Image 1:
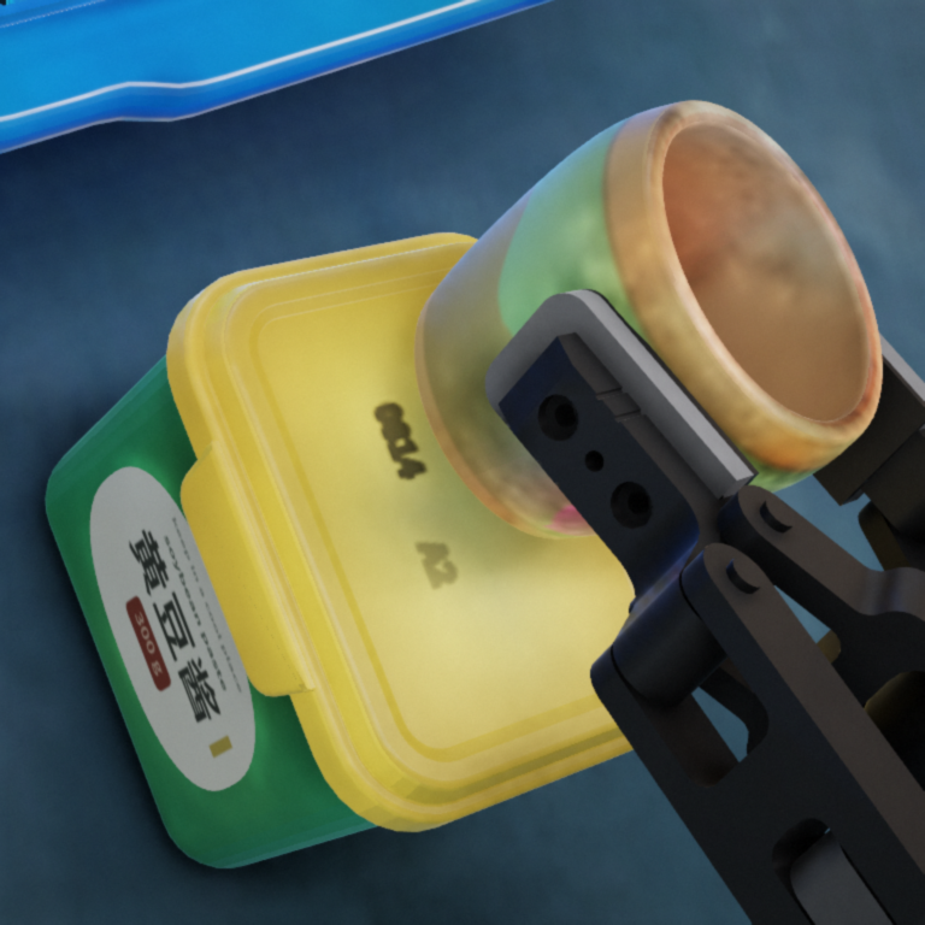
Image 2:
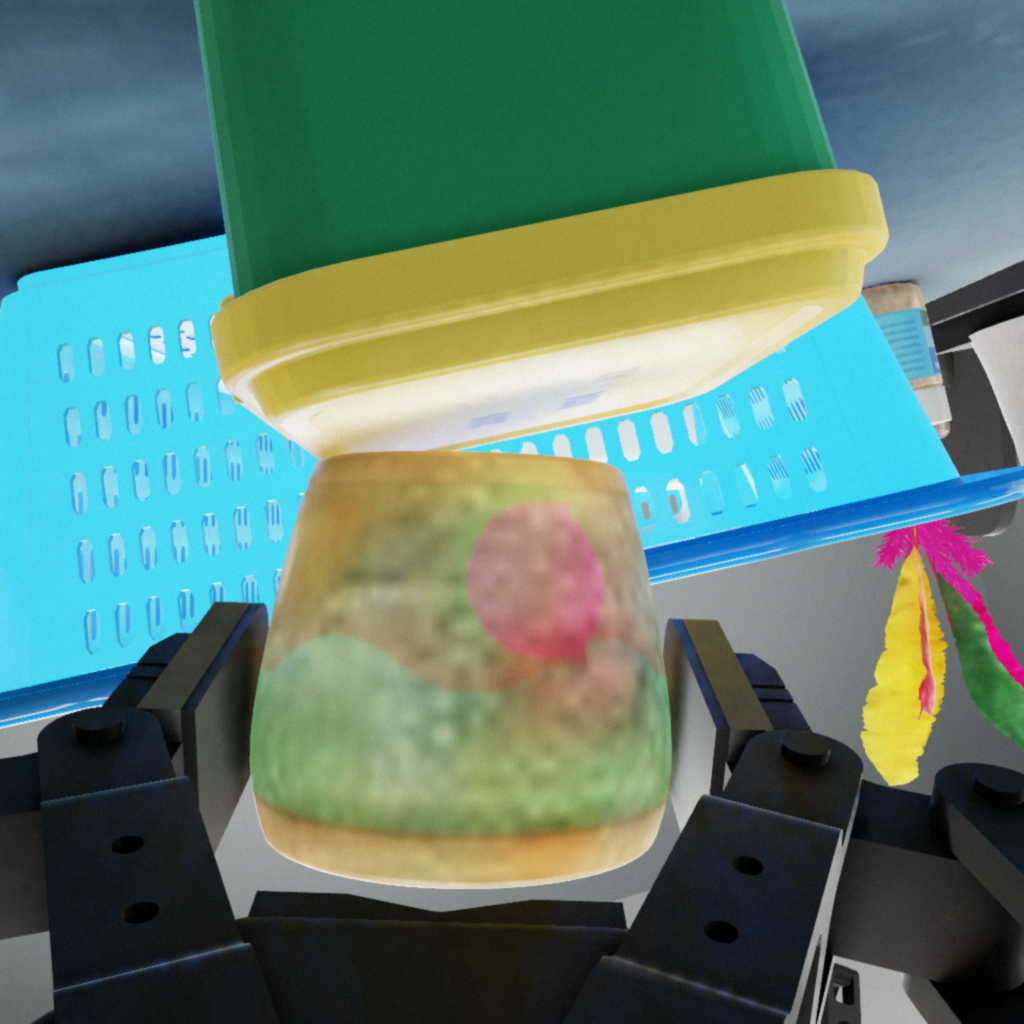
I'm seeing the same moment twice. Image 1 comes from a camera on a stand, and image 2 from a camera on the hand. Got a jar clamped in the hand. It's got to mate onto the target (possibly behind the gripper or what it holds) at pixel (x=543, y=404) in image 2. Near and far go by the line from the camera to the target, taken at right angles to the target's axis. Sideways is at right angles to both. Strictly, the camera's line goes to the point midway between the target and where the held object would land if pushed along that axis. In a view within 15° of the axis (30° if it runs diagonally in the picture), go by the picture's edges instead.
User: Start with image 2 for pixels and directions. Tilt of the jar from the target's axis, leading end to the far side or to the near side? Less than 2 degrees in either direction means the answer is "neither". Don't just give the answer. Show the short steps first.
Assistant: If it were straight, the jar would be seen about 86° from end-on
It's seen about 85° from end-on
Its tail end leans 86 - 85 = 1° to the near side, so its leading end points to the far side
=> neither

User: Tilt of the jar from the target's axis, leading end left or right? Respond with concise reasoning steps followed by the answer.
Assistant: Leading end at [469, 464]
50 mm back along its center line: [461, 809]
If it were straight, that would be at [544, 800]
The difference has a component of 82.5 px left
At about 6.91 px/mm, that's 82.5 / 6.91 = 11.9 mm
Its tail end leans asin(11.9 / 50) = 14° that way, so its leading end points right
=> Right

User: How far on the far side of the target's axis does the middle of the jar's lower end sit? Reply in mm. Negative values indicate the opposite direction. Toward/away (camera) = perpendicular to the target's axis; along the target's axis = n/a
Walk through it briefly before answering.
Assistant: Image 2: leading end at [469, 464], target at [543, 404]
Image 1: leading end at [508, 411], target at [464, 500]
Let g be the gap along the axis, d the offset away from image 2's camera, and s the offset to the right in image 2
s ≈ -12.0 mm
In image 2 it looks 6.1 mm out along the axis: 0.99 g + 0.12 d = 6.1
In image 1 it looks -8.7 mm across the axis (down is positive): -0.99 d - 0.11 s = -8.7
Solving: g = 4.9 mm, d = 10.1 mm
=> 10.1

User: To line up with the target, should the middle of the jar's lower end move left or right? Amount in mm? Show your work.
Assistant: Leading end at [469, 464], target at [543, 404]
Gap along the axis ≈ 5.0 mm
Pushed straight on, it lands at [462, 430]
Its miss has a component of 84.8 px left
Scale that way ≈ 7.07 px/mm
Offset = 84.8 / 7.07 = 12.0 mm
=> 12.0 mm right
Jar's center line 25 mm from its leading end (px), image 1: [627, 345]
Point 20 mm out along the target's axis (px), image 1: [539, 456]
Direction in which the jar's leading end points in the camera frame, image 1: [-0.72, 0.39, 0.57]
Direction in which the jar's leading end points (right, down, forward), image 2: [0.02, -1.00, 0.04]
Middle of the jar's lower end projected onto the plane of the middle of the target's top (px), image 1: [489, 422]

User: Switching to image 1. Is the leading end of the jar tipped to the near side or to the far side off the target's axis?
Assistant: Near side

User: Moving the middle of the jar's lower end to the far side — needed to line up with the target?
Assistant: No
